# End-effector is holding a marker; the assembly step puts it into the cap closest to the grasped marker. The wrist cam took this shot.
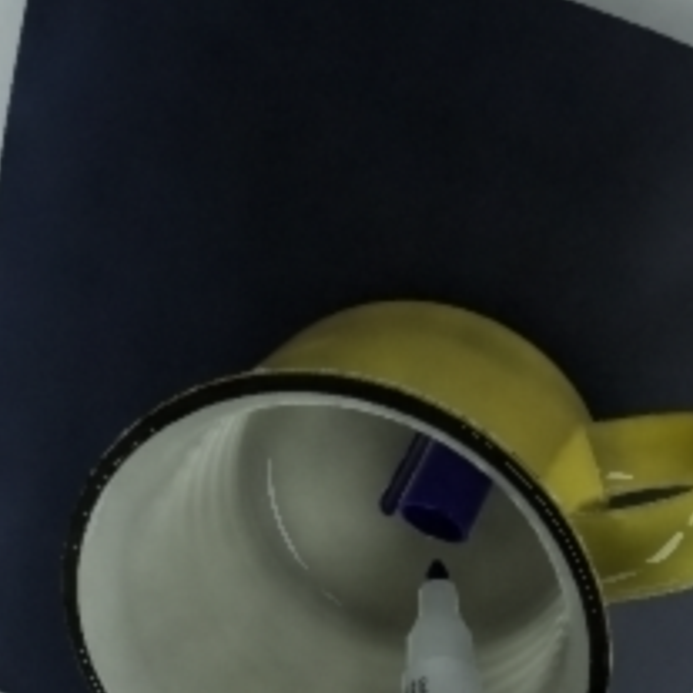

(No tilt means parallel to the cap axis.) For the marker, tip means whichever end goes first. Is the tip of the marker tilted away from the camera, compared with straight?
Yes
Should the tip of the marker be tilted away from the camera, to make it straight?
No
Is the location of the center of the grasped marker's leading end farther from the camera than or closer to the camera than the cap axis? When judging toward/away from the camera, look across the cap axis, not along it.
Farther
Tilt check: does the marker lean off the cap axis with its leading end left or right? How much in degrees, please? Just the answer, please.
21° left
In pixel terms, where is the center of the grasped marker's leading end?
(436, 560)
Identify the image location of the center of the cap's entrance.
(432, 523)
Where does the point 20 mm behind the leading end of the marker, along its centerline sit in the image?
(440, 641)
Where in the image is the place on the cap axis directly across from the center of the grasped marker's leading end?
(421, 546)
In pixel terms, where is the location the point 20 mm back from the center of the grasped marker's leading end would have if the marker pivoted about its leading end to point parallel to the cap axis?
(395, 645)
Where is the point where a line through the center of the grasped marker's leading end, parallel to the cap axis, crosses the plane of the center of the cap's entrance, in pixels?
(447, 538)
